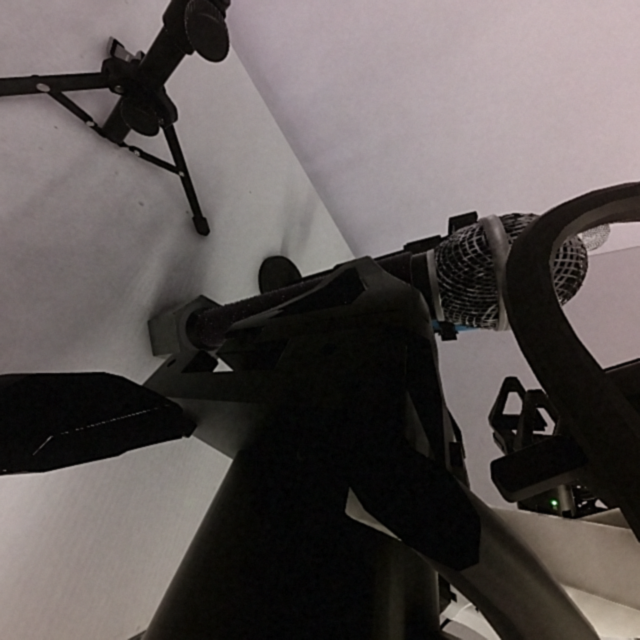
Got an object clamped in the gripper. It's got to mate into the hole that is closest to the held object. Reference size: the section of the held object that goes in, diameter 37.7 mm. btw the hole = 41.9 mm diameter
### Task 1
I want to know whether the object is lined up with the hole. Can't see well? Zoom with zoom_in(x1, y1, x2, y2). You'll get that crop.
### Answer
zoom_in(170, 280, 270, 380)
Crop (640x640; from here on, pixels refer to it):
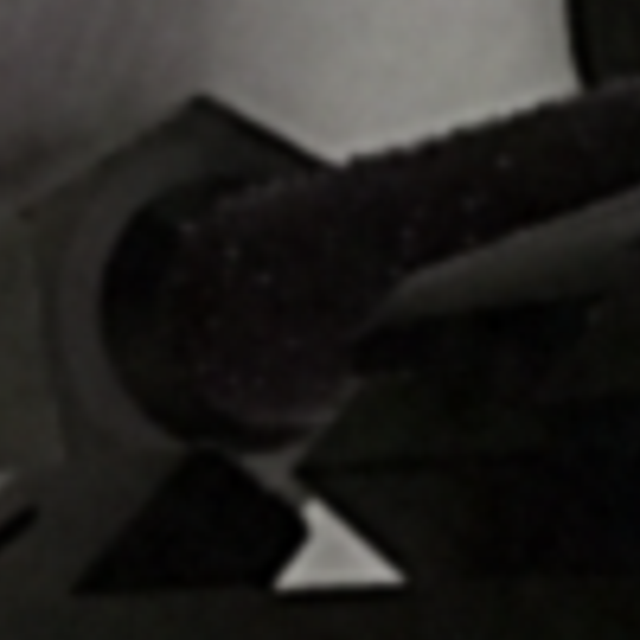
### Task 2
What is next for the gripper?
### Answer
Shift the object 3 mm to the near side. Then guide it straight in.
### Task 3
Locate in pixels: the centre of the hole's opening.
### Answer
(245, 313)
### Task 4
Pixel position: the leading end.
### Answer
(276, 307)
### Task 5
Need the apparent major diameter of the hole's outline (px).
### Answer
286
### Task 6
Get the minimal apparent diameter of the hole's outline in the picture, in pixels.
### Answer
265
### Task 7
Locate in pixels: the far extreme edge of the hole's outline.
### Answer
(365, 289)
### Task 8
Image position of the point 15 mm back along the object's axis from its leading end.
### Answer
(338, 295)
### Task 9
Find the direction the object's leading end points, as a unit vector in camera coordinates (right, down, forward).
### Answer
[-0.85, 0.13, 0.51]
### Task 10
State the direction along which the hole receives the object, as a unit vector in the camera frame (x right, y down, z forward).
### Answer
[-0.85, 0.14, 0.50]
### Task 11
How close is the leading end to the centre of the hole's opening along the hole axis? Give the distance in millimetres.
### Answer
3 mm
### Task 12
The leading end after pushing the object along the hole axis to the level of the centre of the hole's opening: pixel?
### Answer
(265, 309)
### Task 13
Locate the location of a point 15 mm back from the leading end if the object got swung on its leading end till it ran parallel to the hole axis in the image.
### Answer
(340, 294)
